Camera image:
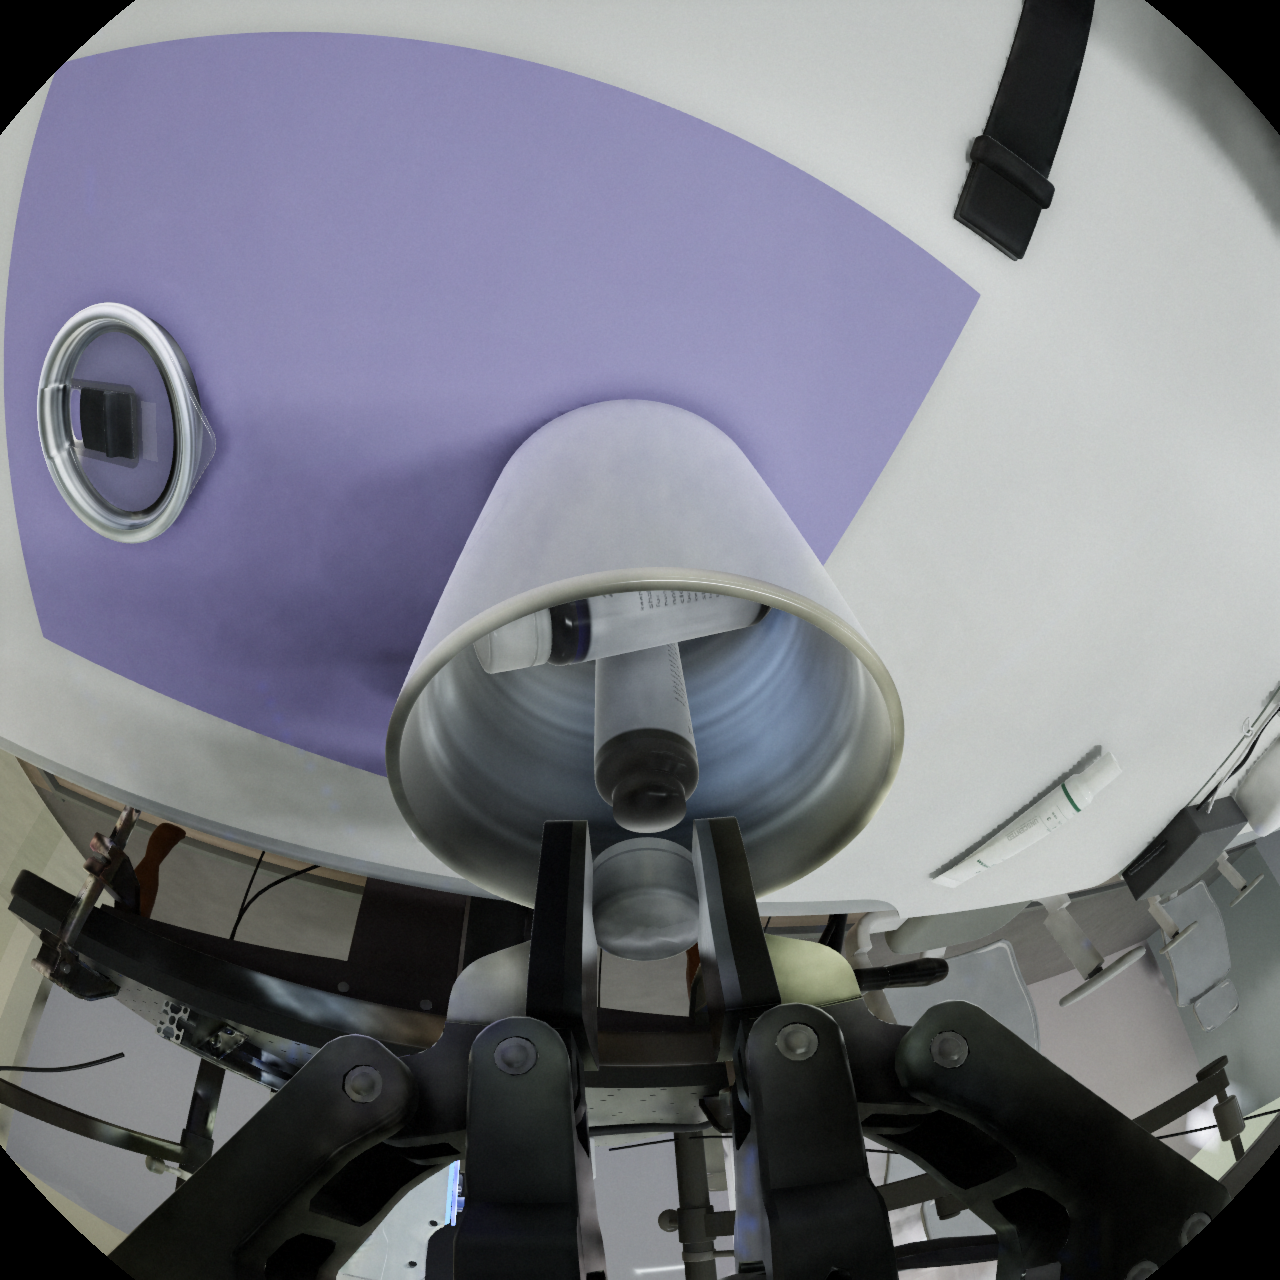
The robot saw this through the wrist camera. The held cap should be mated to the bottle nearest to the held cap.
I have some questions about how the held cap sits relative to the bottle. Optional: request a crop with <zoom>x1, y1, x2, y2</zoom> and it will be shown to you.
<zoom>460, 710, 750, 1000</zoom>
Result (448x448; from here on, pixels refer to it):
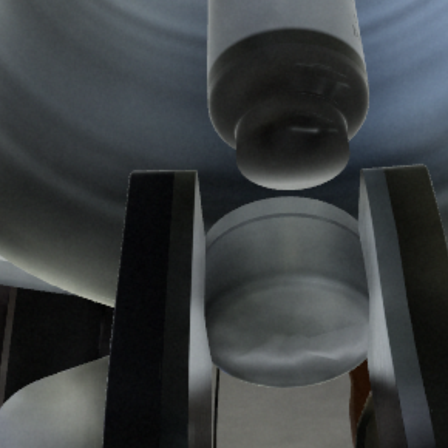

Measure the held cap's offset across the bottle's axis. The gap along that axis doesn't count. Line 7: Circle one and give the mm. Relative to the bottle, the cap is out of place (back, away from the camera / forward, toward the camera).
Forward, toward the camera, 3 mm

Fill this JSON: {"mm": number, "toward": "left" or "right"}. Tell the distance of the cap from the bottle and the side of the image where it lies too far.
{"mm": 2, "toward": "left"}

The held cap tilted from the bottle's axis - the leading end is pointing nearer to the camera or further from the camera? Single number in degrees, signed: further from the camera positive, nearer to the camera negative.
15

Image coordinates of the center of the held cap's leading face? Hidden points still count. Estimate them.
(285, 257)

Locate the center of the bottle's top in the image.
(293, 158)

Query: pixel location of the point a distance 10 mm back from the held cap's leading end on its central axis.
(289, 316)

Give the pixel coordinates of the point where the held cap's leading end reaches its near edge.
(280, 194)

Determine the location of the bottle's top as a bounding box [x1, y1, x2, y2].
[236, 122, 349, 190]

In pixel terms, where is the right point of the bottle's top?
(350, 153)

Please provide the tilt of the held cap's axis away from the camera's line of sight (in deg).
45

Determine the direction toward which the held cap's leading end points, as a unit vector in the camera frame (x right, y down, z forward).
[-0.04, -0.35, 0.93]

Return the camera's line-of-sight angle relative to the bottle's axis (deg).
54

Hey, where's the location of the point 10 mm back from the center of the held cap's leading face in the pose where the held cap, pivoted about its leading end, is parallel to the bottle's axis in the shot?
(290, 328)

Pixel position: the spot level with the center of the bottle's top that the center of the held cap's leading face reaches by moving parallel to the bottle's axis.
(278, 147)
